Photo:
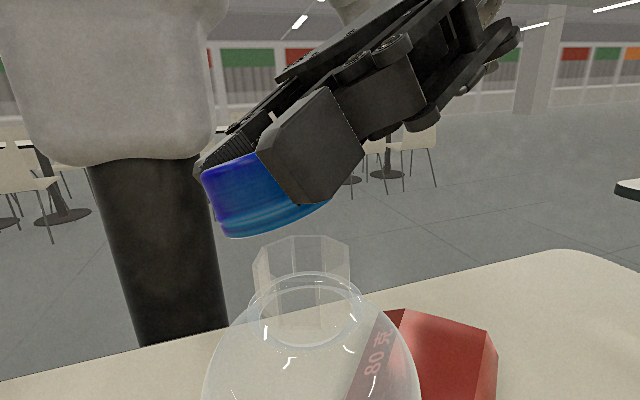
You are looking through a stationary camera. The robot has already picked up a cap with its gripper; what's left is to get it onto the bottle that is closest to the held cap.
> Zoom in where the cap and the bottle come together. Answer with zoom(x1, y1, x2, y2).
zoom(150, 120, 390, 360)
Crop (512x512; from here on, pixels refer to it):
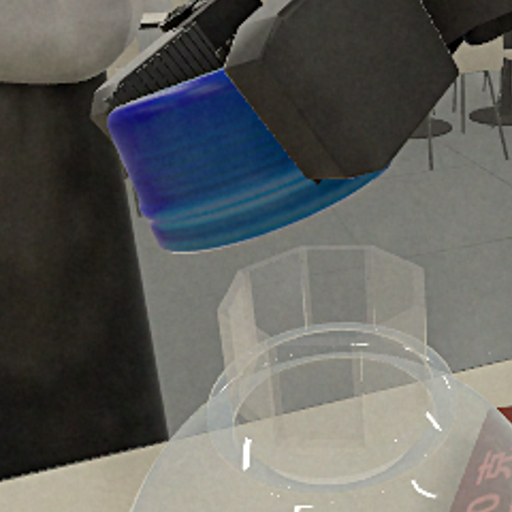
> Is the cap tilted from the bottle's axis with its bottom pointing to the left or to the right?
right
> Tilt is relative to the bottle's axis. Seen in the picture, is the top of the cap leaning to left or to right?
left
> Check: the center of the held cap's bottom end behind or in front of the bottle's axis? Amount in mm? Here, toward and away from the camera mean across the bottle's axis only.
6.4 mm behind
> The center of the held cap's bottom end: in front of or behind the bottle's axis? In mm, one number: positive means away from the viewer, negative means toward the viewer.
6.4
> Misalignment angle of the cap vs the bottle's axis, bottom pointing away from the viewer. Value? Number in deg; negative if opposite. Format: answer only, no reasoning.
-6
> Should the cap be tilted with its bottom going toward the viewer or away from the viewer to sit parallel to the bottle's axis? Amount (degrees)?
6 degrees away
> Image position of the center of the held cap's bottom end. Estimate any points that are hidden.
(278, 195)
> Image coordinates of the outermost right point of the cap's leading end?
(394, 152)
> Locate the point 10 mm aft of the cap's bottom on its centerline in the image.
(249, 121)
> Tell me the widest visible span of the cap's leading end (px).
253
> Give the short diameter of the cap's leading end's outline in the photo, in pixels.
56
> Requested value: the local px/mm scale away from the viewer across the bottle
4.0
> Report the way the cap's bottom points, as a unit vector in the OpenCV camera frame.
[0.33, 0.91, 0.23]
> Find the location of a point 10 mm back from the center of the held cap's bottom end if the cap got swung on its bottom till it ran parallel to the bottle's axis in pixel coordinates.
(271, 118)
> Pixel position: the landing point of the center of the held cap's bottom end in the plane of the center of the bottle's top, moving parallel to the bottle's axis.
(285, 267)
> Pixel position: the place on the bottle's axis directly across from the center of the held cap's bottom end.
(319, 210)
